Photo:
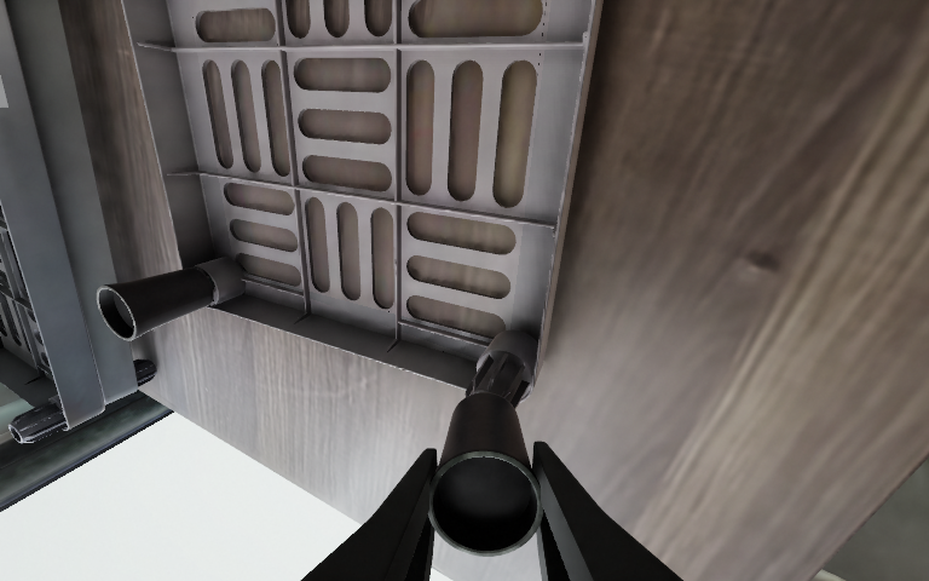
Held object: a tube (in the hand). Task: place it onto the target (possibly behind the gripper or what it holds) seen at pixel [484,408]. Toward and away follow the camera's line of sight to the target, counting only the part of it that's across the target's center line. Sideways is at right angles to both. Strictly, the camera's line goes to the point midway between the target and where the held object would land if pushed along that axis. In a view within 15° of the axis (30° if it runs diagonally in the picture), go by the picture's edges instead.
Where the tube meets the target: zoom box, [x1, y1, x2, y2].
[360, 380, 540, 560]
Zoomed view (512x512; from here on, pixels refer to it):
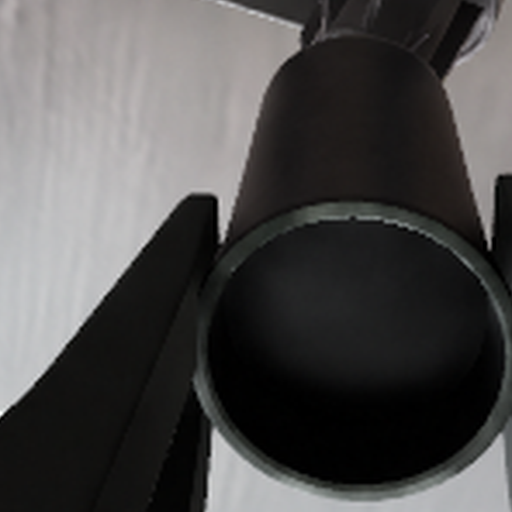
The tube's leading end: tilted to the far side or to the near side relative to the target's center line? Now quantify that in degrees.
19 deg to the far side
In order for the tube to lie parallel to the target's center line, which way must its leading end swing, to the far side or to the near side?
Near side
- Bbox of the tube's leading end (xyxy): [260, 29, 451, 206]
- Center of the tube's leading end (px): (355, 119)
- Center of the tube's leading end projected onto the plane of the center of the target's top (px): (372, 89)
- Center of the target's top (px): (355, 80)
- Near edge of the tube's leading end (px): (394, 37)
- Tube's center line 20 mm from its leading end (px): (355, 216)
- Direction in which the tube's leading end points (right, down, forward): [0.05, -0.16, 0.99]
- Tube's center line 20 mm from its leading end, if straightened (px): (287, 239)
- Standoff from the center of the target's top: 5.9 mm
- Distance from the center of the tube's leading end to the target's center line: 2.3 mm
